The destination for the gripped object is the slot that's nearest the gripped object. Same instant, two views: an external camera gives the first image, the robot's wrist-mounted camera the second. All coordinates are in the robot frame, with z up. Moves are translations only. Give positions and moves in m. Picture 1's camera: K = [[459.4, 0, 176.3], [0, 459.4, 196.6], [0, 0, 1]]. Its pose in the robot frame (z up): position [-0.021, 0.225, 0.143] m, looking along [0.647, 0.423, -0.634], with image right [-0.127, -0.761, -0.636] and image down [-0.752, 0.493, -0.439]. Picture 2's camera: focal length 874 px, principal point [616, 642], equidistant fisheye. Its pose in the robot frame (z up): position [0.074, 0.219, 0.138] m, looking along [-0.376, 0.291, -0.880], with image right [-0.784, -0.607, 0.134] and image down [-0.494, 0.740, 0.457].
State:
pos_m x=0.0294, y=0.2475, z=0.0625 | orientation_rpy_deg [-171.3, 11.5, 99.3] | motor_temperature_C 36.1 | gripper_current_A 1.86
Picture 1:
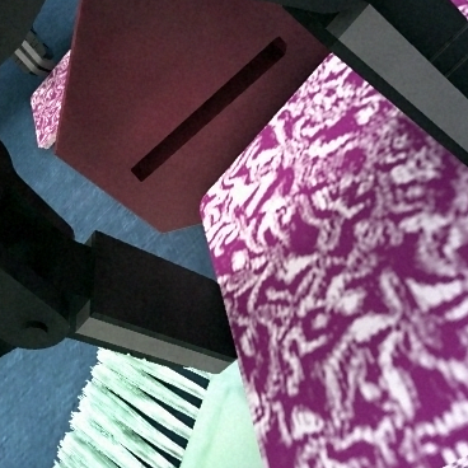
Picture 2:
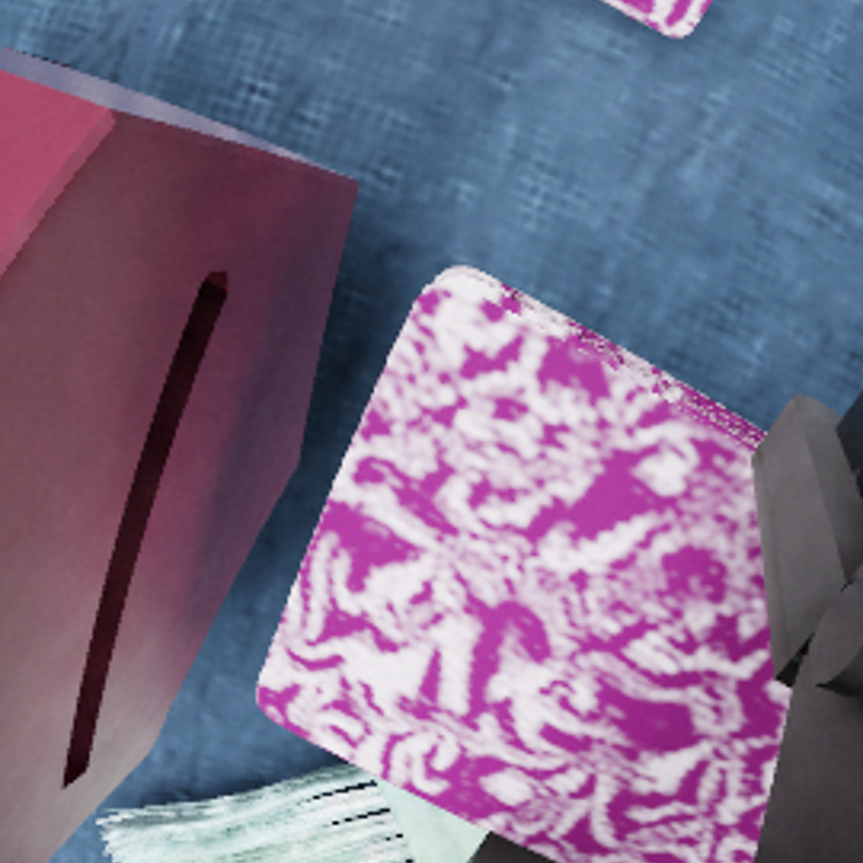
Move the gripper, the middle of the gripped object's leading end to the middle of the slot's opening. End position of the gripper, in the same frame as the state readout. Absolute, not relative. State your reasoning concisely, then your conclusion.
Now at x=0.0294, y=0.2475, z=0.0625
Move by x=0.0153, y=0.0132, z=0.0068
x: 0.0294 + 0.0153 = 0.0447
y: 0.2475 + 0.0132 = 0.2607
z: 0.0625 + 0.0068 = 0.0693
Answer: x=0.0447, y=0.2607, z=0.0693
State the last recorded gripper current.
1.86 A
